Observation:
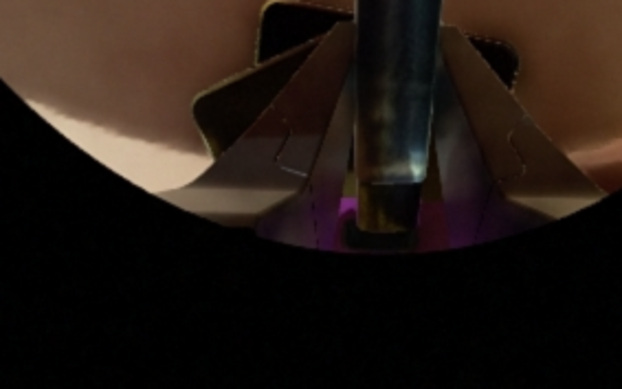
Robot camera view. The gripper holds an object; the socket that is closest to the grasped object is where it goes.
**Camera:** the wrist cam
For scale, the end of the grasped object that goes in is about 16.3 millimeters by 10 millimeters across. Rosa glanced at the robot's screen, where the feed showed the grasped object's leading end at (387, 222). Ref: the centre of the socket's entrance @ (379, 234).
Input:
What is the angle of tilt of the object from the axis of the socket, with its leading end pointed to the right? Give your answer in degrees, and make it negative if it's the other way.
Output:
0
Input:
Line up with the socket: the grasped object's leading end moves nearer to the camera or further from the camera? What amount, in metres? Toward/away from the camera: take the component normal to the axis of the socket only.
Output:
Nearer, 0.0021 m
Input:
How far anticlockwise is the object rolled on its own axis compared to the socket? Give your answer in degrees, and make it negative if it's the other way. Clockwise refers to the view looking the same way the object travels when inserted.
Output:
5
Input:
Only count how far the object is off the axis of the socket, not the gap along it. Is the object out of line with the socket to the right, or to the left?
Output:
right
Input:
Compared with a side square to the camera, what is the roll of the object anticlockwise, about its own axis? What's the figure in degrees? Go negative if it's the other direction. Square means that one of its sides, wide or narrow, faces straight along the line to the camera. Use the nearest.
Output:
5
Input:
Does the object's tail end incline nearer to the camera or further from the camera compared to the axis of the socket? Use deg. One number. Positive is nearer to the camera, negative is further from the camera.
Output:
-1
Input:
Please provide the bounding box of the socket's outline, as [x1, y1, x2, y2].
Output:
[345, 218, 414, 250]
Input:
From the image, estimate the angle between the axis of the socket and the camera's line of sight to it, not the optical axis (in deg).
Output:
47°
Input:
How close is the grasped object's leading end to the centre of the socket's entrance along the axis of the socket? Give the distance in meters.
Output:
0.0024 m
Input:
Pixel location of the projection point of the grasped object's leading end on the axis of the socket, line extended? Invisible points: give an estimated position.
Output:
(380, 227)
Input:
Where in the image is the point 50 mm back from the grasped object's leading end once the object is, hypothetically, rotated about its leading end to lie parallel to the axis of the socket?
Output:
(394, 44)
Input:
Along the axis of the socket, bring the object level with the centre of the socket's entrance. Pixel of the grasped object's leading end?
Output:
(387, 229)
